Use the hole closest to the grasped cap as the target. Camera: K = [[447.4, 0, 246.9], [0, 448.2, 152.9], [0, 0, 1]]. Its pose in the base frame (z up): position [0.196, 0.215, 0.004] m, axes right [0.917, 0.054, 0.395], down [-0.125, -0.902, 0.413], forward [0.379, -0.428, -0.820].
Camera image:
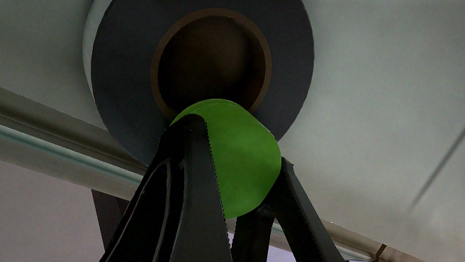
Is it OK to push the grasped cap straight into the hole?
Not yet. Move the grasped cap 2.6 mm right and 20.9 mm up in the image. Then push it straight in.
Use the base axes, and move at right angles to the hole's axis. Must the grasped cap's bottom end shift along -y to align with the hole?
no
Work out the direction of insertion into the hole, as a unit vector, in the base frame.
[0.00, 0.00, -1.00]
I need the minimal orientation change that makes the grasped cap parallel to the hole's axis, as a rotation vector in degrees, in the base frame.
[0, -1, 0]
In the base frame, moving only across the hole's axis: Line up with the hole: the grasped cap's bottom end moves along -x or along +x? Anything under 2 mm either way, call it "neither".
neither
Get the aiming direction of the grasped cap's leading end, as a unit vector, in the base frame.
[-0.01, 0.00, -1.00]
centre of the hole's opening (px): (214,74)
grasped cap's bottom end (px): (210,145)
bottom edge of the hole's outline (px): (216,127)
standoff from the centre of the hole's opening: 2.1 mm
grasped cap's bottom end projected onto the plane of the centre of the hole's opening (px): (208,143)
